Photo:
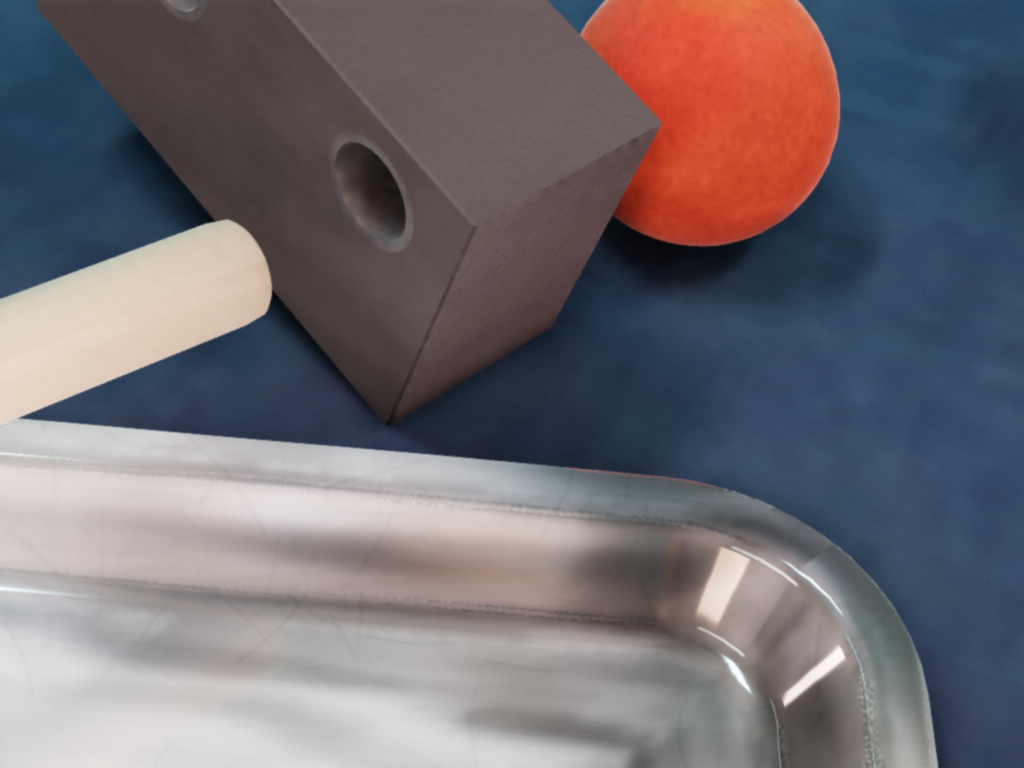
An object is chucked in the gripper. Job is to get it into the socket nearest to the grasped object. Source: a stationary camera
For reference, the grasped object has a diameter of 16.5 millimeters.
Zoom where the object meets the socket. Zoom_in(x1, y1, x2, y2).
zoom_in(0, 0, 580, 580)
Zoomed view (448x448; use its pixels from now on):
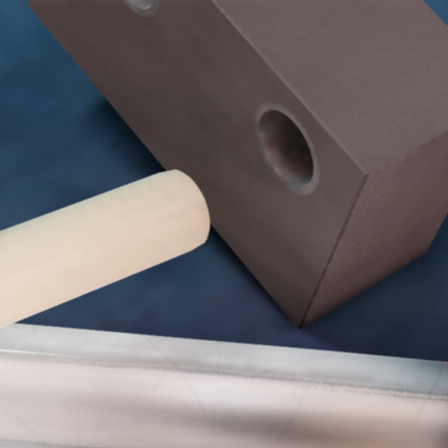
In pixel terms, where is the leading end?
[195, 204]
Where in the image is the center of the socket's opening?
[285, 148]
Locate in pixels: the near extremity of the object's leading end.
[209, 196]
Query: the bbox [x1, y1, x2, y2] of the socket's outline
[258, 109, 313, 187]
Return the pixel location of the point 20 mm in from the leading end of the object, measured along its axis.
[106, 238]
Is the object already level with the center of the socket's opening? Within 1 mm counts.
No
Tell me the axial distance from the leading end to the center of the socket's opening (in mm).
24 mm
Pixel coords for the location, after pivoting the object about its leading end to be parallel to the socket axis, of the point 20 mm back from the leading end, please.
[112, 247]
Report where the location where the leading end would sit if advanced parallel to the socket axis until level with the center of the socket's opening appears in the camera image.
[286, 156]
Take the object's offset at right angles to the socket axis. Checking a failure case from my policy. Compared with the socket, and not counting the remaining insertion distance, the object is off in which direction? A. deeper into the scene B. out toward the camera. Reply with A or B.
A
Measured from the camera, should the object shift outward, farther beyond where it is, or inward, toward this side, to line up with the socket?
Inward
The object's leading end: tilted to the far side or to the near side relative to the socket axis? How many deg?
Near side, 0.9 degrees
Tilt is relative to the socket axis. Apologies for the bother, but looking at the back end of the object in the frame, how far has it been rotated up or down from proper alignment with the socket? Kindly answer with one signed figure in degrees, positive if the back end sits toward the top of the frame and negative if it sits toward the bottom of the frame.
+5.9°
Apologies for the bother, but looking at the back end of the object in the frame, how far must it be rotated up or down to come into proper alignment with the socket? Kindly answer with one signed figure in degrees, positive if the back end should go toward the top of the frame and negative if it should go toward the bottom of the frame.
-5.9°
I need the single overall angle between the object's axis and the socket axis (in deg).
6.0 degrees
